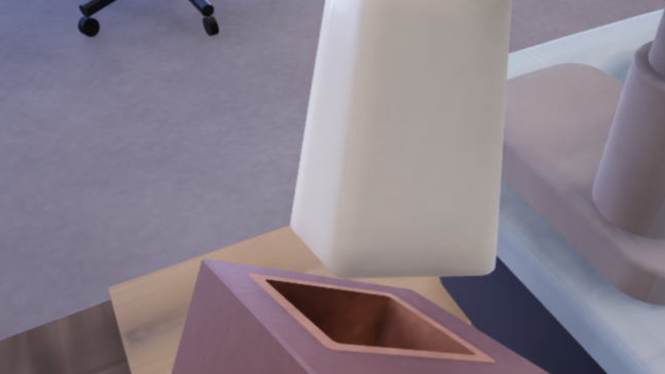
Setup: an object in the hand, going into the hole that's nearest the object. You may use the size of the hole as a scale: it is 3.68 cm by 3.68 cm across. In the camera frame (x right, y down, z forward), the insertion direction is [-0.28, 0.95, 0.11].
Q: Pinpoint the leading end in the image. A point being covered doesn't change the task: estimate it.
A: (385, 253)
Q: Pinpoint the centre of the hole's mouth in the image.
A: (367, 315)
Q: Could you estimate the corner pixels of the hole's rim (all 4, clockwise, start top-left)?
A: (263, 278), (389, 296), (478, 355), (335, 343)
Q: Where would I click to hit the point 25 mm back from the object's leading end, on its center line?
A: (398, 141)
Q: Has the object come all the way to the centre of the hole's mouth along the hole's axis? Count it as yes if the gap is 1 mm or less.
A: no
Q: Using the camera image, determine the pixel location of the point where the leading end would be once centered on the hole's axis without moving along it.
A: (385, 253)
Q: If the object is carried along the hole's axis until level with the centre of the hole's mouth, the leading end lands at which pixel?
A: (366, 315)
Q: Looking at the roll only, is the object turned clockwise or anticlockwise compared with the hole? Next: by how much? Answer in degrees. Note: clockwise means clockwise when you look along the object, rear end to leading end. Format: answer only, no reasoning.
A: 10° clockwise
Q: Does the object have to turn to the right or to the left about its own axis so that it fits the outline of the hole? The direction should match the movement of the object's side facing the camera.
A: right
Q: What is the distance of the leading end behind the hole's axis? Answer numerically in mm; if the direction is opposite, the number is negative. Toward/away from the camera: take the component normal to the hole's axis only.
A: 0.2
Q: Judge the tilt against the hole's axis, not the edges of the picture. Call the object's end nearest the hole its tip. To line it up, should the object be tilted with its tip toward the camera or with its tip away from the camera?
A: Tilt it 7° with its tip toward the camera.
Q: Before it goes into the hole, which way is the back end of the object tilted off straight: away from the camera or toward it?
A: The back end is tilted 7° toward the camera.
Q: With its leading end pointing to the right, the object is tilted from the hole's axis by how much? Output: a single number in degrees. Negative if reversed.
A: 10
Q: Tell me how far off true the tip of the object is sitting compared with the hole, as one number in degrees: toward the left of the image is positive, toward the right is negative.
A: -10°
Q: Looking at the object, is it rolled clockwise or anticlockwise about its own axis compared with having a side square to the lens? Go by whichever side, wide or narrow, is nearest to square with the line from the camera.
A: anticlockwise
